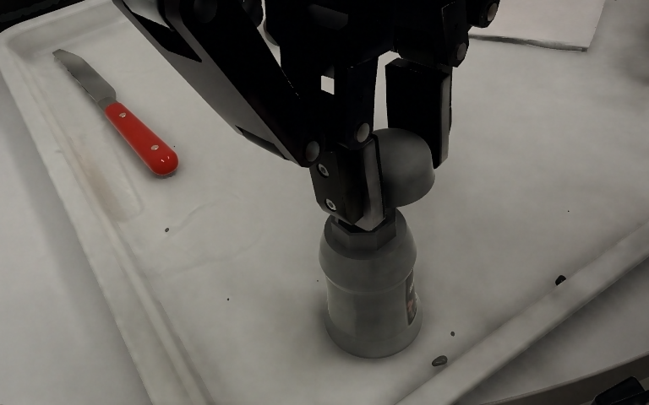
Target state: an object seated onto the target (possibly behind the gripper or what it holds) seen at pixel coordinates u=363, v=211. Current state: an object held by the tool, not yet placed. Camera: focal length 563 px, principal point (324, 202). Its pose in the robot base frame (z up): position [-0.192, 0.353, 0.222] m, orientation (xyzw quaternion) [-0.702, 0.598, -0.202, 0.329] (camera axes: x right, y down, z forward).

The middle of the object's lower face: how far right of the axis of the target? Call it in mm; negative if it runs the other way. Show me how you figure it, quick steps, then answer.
Bottom at (389, 176), target at (363, 211)
Gap along the axis ≈ 15.0 mm
Pushed straight on, it lands at (390, 206)
Its miss has a component of 27.4 px right
Scale that way ≈ 2.74 px/mm
Offset = 27.4 / 2.74 = 10.0 mm
Answer: 10.0

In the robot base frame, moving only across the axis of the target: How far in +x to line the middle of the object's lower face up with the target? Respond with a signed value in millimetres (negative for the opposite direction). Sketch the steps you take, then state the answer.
Move right ≈ -10.0 mm, along [0.18, -0.98, 0.00]
Move away from the camera ≈ -1.6 mm, along [0.98, 0.18, 0.00]
x: -10.0 × 0.18 + -1.6 × 0.98 = -3.4 mm
Answer: -3.4

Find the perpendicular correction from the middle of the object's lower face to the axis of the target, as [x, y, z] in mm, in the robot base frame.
[-3.5, 9.5, 0.0]

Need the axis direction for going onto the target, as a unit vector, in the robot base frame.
[0.00, 0.00, -1.00]

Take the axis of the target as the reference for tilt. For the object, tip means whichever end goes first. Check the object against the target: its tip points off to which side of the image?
Right

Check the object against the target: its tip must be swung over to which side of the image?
Left

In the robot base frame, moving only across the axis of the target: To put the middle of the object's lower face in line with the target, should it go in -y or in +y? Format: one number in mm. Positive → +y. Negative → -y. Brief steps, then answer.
Move right ≈ -10.0 mm, along [0.18, -0.98, 0.00]
Move away from the camera ≈ -1.6 mm, along [0.98, 0.18, 0.00]
y: -10.0 × -0.98 + -1.6 × 0.18 = 9.5 mm
Answer: 9.5

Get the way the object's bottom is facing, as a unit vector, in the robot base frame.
[-0.02, -0.04, -1.00]

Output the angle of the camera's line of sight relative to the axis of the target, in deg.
44°

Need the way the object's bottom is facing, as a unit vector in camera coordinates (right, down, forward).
[0.14, 0.72, 0.68]

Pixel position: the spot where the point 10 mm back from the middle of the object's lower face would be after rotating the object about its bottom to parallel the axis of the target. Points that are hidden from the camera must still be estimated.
(388, 154)

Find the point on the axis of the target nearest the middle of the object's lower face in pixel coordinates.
(360, 181)
